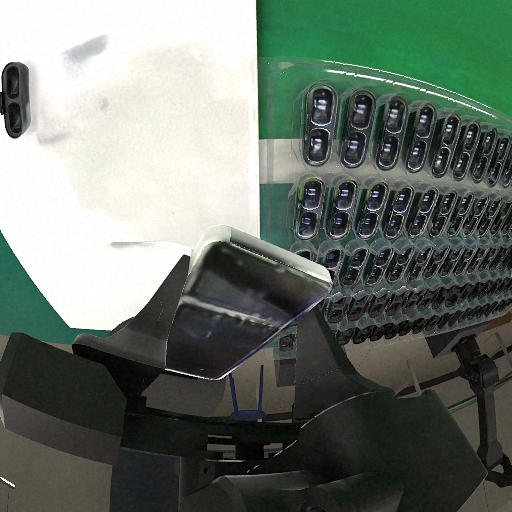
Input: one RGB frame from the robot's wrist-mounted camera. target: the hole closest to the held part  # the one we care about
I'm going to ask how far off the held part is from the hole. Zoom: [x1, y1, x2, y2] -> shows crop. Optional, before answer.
[80, 170, 380, 470]
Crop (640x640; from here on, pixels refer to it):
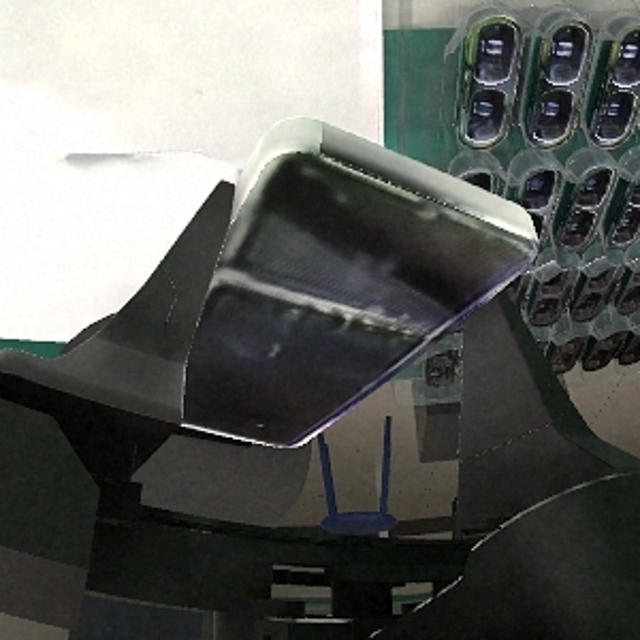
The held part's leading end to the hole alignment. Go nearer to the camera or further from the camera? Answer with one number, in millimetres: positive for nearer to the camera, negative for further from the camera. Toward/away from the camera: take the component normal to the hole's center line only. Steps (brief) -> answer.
Leading end at (216, 423), hole at (176, 422)
Gap along the axis ≈ 35.4 mm
Pushed straight in, it lands at (205, 447)
Its miss has a component of 12.5 px nearer to the camera
Scale that way ≈ 1.77 px/mm
Offset = 12.5 / 1.77 = 7.1 mm
Answer: -7.1
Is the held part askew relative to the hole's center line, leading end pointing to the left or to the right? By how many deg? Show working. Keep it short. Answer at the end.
Leading end at (216, 423)
50 mm back along its center line: (253, 381)
If it were straight, that would be at (237, 376)
The difference has a component of 17.1 px to the right
At about 2.65 px/mm, that's 17.1 / 2.65 = 6.5 mm
Its tail end leans asin(6.5 / 50) = 7° that way, so its leading end points to the left
Answer: 7° left
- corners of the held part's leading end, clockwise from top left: (145, 392), (286, 426), (285, 449), (140, 416)
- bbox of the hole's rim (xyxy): [98, 394, 253, 447]
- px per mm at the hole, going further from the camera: 1.8
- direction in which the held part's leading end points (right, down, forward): [-0.50, 0.64, 0.58]
